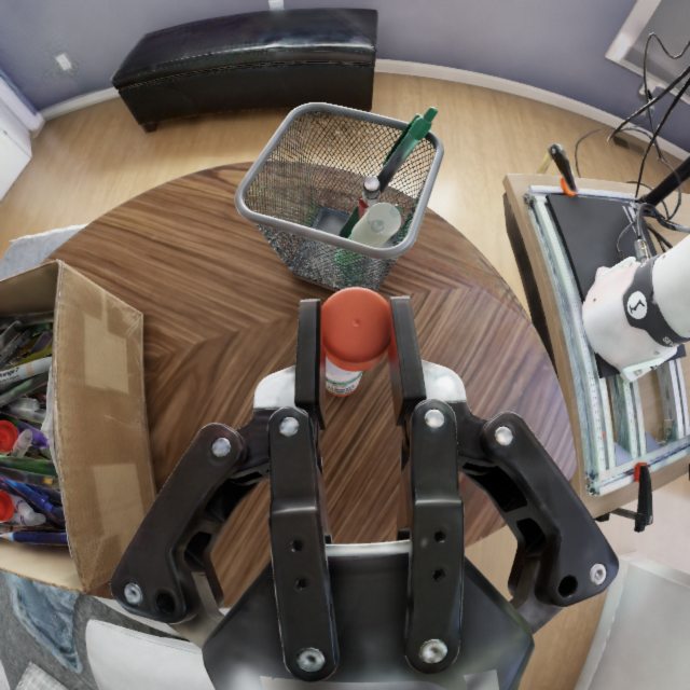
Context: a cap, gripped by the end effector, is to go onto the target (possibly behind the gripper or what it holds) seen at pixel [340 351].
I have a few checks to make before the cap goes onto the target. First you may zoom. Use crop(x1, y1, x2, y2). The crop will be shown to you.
crop(280, 270, 420, 410)
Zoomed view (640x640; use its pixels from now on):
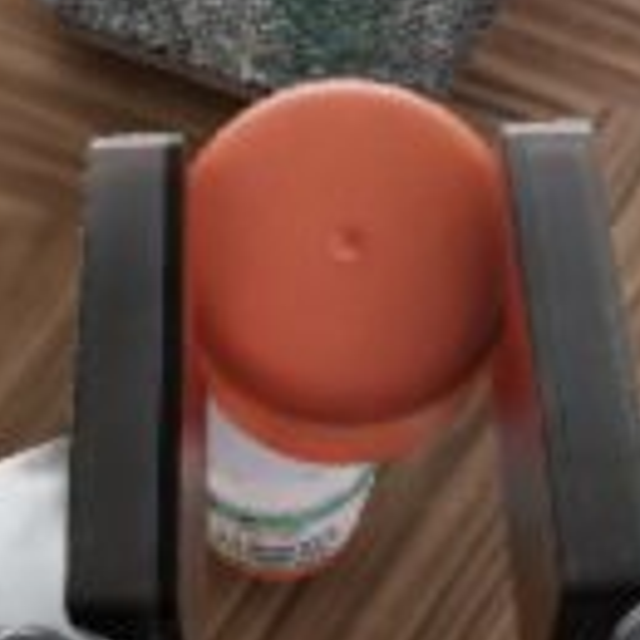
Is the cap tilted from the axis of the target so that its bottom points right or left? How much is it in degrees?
right, 1°
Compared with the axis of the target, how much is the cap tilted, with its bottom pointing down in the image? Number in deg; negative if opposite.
-1
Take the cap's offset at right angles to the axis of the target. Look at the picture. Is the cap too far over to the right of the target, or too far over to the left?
right
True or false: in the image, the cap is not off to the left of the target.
True
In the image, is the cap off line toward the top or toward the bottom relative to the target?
Toward the bottom
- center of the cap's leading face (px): (340, 311)
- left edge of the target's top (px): (158, 374)
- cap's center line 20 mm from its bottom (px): (347, 248)
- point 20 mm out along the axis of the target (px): (272, 328)
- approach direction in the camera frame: [-0.01, 0.22, 0.97]
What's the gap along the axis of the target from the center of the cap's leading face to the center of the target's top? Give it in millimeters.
Can't tell exactly when looking along the axis: roughly 17 to 35 mm. A side view would help.
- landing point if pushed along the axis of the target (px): (330, 383)
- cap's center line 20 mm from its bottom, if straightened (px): (349, 244)
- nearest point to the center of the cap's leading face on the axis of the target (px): (271, 301)
